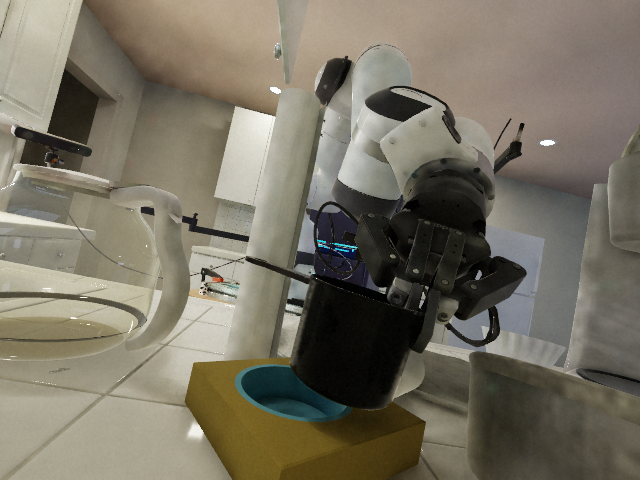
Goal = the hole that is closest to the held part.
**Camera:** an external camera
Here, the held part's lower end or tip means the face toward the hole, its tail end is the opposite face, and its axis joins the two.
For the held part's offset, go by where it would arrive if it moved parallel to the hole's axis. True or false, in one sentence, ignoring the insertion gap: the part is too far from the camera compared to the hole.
False, it is not too far from the camera.
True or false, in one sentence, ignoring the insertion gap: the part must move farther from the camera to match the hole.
True, it must move farther from the camera.
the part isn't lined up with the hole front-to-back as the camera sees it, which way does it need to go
back, away from the camera
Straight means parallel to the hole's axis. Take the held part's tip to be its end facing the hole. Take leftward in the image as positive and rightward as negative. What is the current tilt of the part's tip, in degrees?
5°
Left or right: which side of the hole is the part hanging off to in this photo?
right
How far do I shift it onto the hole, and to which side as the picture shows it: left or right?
28 mm to the left
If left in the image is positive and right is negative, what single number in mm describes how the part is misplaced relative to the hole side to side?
-28 mm
